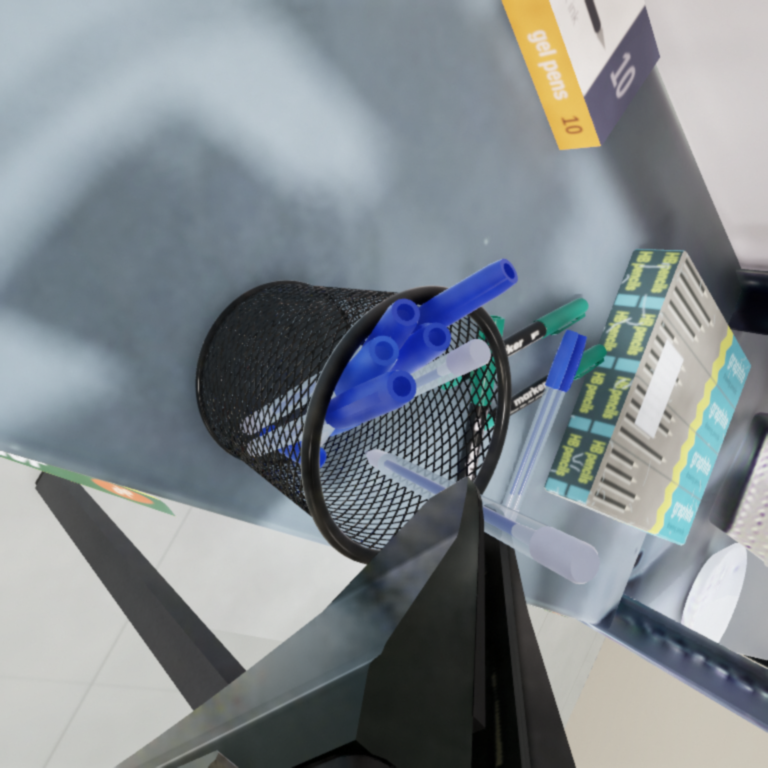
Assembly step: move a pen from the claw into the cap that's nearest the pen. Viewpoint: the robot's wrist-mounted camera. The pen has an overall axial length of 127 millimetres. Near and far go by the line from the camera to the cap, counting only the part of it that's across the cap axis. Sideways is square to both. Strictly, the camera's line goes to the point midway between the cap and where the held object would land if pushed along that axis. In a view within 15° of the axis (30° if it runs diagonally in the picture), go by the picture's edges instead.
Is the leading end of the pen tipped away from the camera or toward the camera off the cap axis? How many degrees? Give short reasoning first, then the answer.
If it were straight, the pen would be seen about 45° from end-on
It's seen about 21° from end-on
Its rear end leans 45 - 21 = 24° toward the camera, so its leading end points away from the camera
=> 24 degrees away
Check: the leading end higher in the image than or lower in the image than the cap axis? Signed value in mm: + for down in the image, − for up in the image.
-10.4
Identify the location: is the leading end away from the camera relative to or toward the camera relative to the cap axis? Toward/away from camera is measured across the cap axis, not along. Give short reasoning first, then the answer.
Leading end at (365, 452), cap at (317, 459)
Gap along the axis ≈ 16.2 mm
Pushed straight in, it lands at (339, 440)
Its miss has a component of 11.8 px away from the camera
Scale that way ≈ 1.88 px/mm
Offset = 11.8 / 1.88 = 6.3 mm
=> Away
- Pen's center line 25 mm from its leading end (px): (388, 464)
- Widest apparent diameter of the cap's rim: 19 px
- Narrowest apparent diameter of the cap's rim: 14 px
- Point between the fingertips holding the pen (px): (445, 520)
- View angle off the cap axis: 41 degrees
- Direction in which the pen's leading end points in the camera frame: [-0.34, -0.05, 0.94]
